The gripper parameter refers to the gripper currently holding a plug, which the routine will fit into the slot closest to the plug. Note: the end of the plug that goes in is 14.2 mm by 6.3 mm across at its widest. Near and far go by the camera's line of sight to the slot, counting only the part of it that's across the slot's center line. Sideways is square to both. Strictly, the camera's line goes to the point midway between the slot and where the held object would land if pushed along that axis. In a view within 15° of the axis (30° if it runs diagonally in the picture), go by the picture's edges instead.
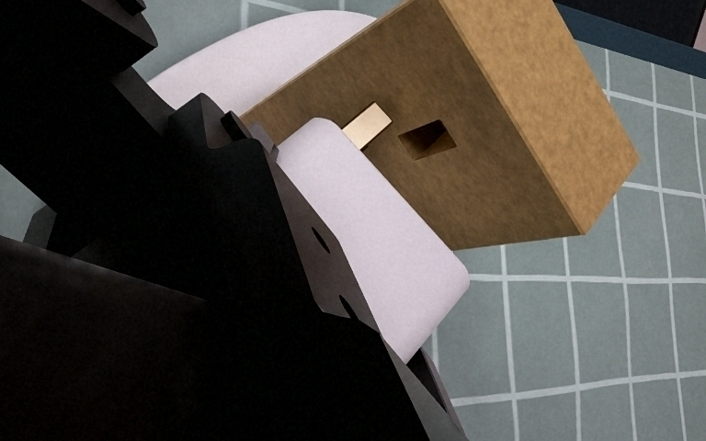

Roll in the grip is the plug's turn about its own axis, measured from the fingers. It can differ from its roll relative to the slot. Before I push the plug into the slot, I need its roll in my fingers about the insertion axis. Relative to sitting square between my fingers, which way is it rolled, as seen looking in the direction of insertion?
Counterclockwise
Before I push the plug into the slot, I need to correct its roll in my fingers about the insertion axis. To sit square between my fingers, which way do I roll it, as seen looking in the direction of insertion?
Clockwise
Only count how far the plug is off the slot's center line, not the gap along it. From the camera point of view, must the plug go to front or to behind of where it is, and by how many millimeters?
To front, 6 mm
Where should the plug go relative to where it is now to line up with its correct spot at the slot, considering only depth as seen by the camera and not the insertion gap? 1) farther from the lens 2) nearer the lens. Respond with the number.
2
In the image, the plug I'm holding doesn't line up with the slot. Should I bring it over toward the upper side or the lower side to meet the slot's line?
lower
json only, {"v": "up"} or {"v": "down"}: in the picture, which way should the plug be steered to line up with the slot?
{"v": "down"}
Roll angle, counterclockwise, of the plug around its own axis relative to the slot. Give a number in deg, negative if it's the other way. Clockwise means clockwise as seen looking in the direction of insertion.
13
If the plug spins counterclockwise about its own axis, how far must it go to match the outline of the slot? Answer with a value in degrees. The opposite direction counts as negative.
-13
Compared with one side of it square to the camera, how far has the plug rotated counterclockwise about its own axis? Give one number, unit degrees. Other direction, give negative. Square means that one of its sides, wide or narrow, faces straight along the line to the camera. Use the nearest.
3
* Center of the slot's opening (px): [426, 141]
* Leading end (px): [370, 124]
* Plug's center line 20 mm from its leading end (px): [311, 175]
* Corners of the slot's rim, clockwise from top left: [397, 135], [439, 118], [457, 146], [413, 161]
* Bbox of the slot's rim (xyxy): [397, 118, 457, 161]
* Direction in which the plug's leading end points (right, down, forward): [0.62, -0.60, 0.50]
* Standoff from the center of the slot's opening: 4 mm
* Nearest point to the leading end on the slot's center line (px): [416, 150]
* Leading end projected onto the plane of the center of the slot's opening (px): [381, 116]
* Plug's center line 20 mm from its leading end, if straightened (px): [311, 175]
